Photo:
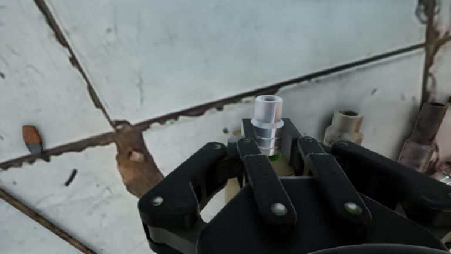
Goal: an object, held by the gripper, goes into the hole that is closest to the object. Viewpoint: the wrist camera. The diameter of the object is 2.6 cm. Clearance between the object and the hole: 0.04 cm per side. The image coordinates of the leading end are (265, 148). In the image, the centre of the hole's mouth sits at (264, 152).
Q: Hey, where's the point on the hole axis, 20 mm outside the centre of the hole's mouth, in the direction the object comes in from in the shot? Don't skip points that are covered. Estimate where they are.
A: (265, 130)
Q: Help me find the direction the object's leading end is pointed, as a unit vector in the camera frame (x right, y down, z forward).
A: [0.00, 0.92, 0.40]
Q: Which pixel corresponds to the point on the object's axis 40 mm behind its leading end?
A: (268, 101)
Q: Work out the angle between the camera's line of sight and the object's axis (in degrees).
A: 61 deg
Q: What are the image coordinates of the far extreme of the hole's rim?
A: (264, 144)
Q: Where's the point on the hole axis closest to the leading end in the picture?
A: (264, 149)
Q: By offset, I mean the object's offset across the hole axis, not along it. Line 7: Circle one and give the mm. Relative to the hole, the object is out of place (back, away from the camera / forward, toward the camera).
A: Back, away from the camera, 3 mm
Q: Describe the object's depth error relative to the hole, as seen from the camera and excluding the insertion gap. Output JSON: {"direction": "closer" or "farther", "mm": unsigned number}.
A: {"direction": "farther", "mm": 3}
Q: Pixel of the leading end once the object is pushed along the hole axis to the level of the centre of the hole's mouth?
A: (264, 150)
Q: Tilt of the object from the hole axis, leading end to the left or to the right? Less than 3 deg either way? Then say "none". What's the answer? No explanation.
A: none
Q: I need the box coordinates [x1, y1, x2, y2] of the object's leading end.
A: [249, 140, 281, 156]
